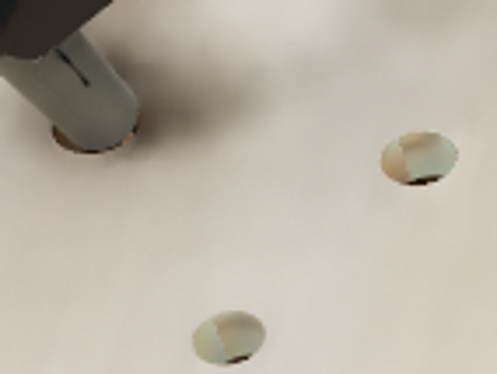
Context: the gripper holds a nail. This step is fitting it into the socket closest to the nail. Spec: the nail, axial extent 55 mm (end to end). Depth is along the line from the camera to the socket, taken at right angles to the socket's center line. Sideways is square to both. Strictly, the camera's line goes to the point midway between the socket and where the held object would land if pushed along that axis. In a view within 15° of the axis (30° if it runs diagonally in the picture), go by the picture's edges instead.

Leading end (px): [101, 115]
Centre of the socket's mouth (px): [96, 122]
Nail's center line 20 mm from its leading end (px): [47, 58]
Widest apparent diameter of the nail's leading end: 79 px
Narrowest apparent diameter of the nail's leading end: 68 px
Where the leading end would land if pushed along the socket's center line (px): [109, 134]
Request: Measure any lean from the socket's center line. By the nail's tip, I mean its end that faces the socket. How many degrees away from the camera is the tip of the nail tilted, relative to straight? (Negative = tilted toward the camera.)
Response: 14.2°
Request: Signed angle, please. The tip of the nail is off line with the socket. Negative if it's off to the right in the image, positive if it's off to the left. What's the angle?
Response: -13.6°
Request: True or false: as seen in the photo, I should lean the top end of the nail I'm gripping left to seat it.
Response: False
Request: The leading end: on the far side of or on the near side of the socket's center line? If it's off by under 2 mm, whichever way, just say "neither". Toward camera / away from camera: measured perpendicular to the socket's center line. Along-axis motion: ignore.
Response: Near side
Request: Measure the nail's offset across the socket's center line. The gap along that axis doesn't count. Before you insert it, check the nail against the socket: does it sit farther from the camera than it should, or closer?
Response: Closer
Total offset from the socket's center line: 4 mm
